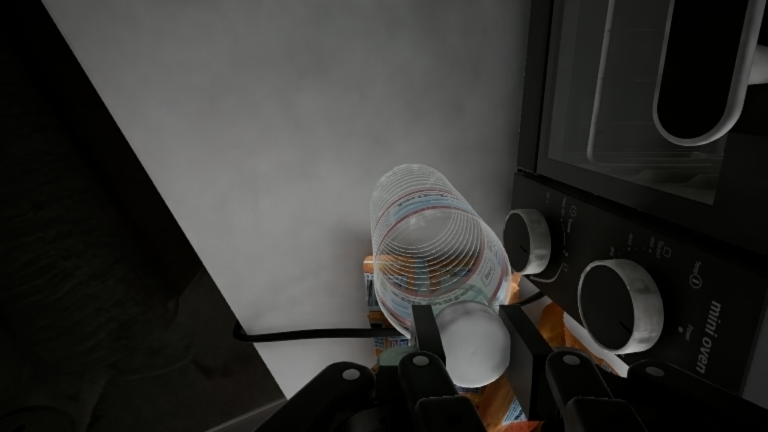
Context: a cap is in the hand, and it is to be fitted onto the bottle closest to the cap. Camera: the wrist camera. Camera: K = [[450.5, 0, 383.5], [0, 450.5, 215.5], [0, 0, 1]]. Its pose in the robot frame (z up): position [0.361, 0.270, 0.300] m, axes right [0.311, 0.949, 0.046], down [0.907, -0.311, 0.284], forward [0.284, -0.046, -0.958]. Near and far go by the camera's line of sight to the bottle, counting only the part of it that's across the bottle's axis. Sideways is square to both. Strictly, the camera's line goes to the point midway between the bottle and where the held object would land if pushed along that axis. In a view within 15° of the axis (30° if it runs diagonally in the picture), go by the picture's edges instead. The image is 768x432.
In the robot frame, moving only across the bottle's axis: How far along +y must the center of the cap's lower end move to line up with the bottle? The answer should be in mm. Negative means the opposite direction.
+0.1

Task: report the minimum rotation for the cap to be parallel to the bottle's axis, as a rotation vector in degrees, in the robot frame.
[0, 6, 0]

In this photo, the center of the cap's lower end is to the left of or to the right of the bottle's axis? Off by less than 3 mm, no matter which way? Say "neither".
neither

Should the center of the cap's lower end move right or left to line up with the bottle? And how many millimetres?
Right, 0.1 mm

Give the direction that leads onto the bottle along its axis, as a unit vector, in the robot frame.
[0.00, 0.00, -1.00]

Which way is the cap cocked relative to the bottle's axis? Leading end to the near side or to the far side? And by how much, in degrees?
Far side, 6 degrees

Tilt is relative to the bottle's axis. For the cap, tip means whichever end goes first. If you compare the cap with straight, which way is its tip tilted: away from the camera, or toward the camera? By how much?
Away from the camera, 6 degrees

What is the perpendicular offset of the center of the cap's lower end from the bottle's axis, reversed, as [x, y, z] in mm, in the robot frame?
[0.0, 0.1, 0.0]
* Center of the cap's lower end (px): (466, 336)
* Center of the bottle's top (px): (459, 318)
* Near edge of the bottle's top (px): (446, 287)
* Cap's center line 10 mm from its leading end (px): (472, 350)
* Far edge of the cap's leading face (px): (479, 369)
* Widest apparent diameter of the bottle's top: 74 px
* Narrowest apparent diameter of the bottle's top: 64 px
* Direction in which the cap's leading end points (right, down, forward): [-0.02, -0.18, 0.98]
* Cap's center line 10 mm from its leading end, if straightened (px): (473, 353)
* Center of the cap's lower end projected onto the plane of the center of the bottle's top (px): (458, 318)
